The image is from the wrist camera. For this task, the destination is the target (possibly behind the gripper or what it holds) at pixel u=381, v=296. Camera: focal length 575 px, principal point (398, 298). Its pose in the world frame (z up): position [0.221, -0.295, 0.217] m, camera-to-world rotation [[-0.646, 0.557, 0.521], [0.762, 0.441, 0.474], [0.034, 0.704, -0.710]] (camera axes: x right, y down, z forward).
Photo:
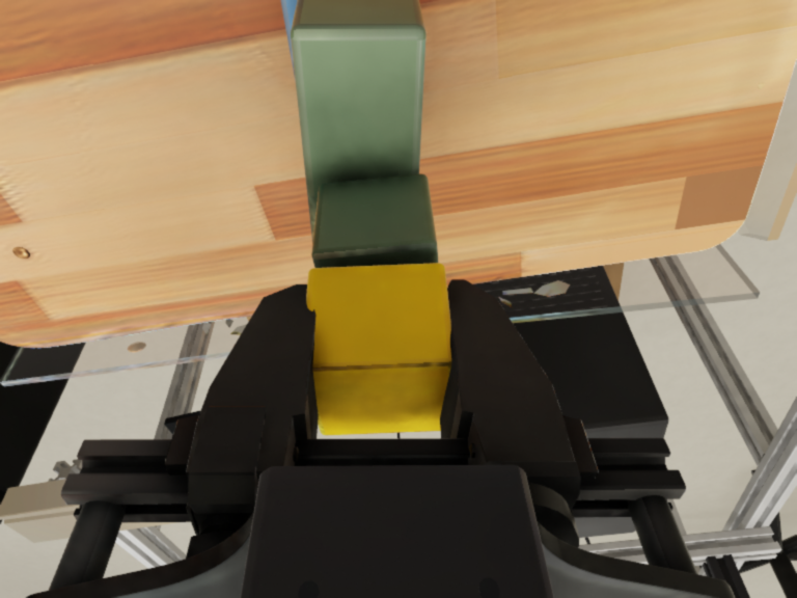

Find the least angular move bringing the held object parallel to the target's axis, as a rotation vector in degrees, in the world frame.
[4, -5, 0]

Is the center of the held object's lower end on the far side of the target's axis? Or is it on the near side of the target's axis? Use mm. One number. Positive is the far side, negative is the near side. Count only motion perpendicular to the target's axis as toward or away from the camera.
0.0

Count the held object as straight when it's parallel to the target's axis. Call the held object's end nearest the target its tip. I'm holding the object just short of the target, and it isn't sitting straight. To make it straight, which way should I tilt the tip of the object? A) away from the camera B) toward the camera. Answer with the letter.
A

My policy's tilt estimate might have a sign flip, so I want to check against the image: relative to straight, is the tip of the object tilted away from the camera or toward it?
The tip is tilted toward the camera.

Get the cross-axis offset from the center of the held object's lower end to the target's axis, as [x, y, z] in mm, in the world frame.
[-0.2, 0.2, 0.0]

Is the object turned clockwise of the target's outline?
Yes.

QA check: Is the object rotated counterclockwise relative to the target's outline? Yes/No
No

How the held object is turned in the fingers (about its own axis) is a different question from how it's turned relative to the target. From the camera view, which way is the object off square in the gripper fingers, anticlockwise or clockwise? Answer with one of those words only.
anticlockwise

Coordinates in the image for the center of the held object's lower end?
(380, 305)

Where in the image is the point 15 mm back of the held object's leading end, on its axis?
(380, 358)

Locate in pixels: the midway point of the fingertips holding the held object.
(379, 317)

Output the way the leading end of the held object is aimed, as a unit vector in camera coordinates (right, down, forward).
[-0.03, -0.78, 0.63]

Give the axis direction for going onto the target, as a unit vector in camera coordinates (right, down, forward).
[-0.03, -0.70, 0.71]

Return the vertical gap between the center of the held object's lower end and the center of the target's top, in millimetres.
3.0 mm

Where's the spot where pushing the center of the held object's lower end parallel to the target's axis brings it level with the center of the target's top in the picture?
(380, 296)
